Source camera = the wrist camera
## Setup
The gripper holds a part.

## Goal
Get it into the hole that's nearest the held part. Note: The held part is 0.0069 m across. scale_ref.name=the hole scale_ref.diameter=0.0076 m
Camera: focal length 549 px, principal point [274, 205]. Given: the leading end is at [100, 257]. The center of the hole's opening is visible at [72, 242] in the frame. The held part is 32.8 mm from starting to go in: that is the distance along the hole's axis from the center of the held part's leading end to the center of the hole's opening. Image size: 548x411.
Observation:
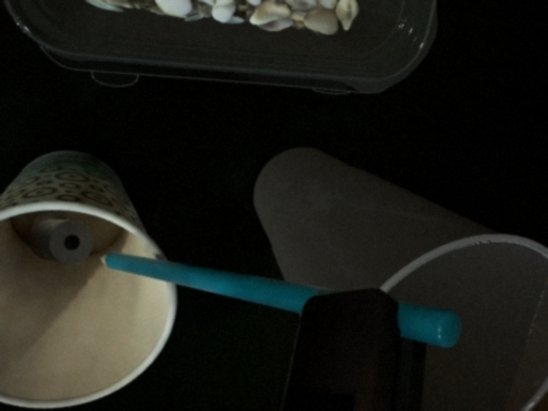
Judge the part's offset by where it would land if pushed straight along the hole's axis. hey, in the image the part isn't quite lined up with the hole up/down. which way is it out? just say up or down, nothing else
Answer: down

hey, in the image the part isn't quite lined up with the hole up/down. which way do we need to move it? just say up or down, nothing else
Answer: up

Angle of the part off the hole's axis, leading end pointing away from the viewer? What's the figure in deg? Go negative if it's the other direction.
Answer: 1

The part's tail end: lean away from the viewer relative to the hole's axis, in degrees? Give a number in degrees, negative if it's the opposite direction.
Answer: -1

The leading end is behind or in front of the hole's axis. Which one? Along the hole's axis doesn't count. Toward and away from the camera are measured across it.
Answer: Behind

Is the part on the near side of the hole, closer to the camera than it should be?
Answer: No
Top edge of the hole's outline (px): [73, 234]
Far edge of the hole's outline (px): [79, 243]
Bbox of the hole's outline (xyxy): [63, 234, 79, 250]
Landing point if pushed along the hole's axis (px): [74, 253]
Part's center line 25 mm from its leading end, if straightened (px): [124, 261]
